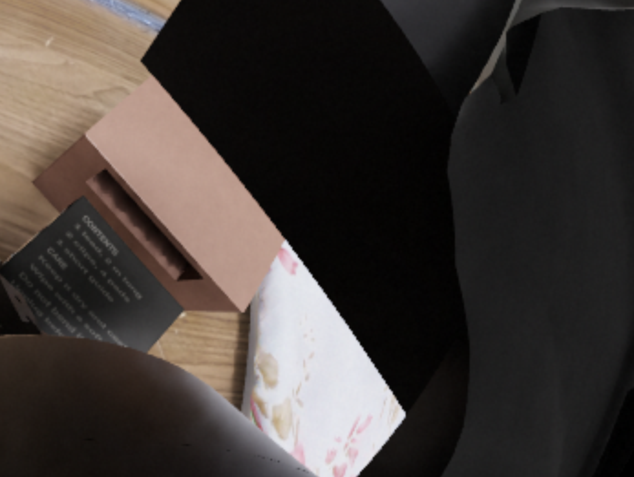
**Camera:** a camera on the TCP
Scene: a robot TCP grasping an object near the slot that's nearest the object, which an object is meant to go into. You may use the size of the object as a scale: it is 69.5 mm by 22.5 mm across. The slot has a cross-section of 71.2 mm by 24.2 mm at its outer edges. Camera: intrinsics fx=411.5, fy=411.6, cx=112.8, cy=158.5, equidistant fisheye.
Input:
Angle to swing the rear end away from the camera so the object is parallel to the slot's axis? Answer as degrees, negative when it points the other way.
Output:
-3

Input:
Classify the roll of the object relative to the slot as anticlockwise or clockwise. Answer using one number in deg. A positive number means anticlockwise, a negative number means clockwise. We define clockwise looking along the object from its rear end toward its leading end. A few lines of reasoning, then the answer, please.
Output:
Across its leading end, its midline runs from (76, 199) to (173, 308)
Matched to the slot, that would run from (77, 198) to (171, 308)
So it's rolled about 3° anticlockwise
=> 3

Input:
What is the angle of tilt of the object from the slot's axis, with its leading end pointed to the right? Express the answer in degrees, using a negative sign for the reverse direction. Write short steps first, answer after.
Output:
Leading end at (126, 256)
30 mm back along its center line: (80, 302)
If it were straight, that would be at (84, 304)
The difference has a component of 4.6 px to the left
At about 2.3 px/mm, that's 4.6 / 2.3 = 2.0 mm
Its rear end leans asin(2.0 / 30) = 4° that way, so its leading end points to the right
=> 4
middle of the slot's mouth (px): (144, 230)
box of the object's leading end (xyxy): [70, 194, 185, 309]
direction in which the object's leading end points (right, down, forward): [0.67, -0.58, 0.46]
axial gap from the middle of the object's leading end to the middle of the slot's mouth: 17.1 mm
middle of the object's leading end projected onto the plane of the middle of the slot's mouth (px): (147, 231)
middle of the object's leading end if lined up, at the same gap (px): (122, 255)
